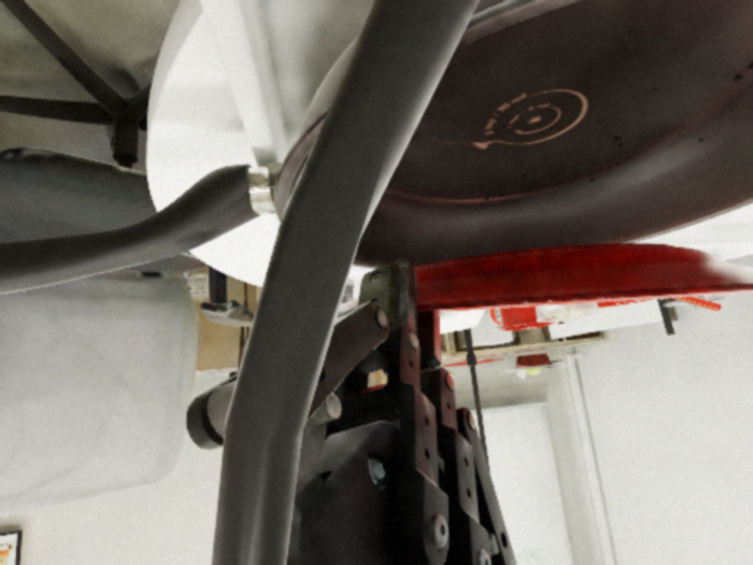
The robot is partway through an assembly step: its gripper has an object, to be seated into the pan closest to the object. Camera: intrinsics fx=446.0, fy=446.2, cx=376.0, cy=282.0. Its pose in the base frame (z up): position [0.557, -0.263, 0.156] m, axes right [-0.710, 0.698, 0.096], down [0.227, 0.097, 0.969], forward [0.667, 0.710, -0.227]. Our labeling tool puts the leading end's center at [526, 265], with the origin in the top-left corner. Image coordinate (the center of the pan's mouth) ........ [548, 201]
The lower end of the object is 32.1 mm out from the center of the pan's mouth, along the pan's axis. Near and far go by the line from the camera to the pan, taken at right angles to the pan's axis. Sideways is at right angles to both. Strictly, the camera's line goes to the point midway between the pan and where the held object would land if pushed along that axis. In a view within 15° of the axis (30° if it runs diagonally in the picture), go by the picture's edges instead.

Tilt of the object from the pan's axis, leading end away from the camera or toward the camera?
toward
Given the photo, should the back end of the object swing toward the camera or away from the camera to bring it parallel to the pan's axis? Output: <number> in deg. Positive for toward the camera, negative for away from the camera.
7
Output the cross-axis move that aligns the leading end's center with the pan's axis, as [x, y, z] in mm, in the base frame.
[-21.3, -4.2, 0.0]
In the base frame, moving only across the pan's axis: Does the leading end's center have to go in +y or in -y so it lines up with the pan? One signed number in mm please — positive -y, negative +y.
4.2
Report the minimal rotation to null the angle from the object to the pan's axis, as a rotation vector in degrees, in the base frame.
[5, -8, 0]
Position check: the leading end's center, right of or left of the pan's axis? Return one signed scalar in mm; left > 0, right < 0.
18.1
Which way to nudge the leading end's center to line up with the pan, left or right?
right
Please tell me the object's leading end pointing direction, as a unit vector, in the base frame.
[-0.13, -0.08, -0.99]
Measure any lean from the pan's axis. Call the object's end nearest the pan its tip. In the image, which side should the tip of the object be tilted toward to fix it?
Left
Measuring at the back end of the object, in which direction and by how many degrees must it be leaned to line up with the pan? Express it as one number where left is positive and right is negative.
-5°
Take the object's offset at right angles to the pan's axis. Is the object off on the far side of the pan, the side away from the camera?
Yes
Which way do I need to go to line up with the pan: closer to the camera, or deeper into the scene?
Closer to the camera.
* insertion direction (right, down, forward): [-0.10, -0.97, 0.23]
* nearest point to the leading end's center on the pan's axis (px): [558, 254]
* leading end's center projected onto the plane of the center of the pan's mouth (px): [518, 215]
